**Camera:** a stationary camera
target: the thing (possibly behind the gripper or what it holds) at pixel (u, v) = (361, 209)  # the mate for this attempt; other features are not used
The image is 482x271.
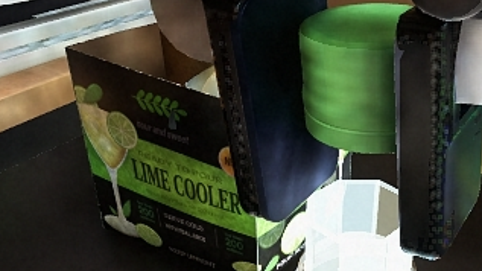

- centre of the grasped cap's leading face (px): (381, 118)
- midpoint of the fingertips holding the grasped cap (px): (365, 206)
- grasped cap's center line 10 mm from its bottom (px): (379, 64)
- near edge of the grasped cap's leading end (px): (379, 154)
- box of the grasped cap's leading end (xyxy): [306, 90, 454, 154]
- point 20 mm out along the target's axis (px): (368, 110)
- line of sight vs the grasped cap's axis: 65°
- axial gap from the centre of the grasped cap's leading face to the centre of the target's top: 16.1 mm
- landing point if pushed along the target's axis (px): (375, 193)
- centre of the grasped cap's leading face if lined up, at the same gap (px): (366, 131)
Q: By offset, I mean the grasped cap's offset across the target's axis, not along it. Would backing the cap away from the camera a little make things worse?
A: Yes
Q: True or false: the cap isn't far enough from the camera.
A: False
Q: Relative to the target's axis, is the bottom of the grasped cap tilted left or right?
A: right
